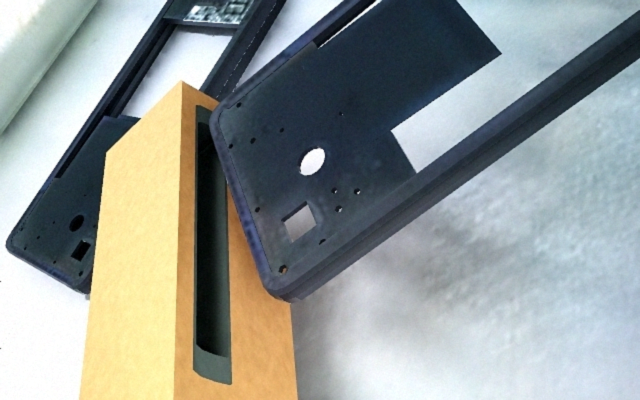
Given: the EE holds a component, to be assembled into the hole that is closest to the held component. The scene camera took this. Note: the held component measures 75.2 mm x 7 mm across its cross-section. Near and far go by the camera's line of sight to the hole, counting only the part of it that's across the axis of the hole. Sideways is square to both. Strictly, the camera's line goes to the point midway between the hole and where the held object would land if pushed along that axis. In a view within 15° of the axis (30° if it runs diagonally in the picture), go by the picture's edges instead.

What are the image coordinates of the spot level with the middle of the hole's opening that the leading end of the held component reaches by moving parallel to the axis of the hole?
[215, 221]
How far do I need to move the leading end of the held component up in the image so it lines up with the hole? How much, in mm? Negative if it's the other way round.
-0.4
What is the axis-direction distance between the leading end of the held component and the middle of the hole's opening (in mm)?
9.8 mm
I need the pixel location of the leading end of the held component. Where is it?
[237, 204]
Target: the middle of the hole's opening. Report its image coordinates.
[211, 226]
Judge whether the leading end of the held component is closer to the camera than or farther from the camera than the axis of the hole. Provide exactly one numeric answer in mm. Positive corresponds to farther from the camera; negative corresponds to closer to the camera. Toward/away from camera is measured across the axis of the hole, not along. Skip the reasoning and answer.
2.8
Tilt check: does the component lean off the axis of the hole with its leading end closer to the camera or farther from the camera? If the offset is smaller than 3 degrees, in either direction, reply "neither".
Closer
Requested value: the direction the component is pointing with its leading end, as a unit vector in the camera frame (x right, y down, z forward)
[-0.78, 0.58, 0.24]
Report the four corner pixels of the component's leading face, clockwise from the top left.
[203, 120], [218, 132], [279, 306], [262, 296]
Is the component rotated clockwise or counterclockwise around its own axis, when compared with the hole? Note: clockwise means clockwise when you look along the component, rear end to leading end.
Counterclockwise
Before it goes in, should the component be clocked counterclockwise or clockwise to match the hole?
clockwise
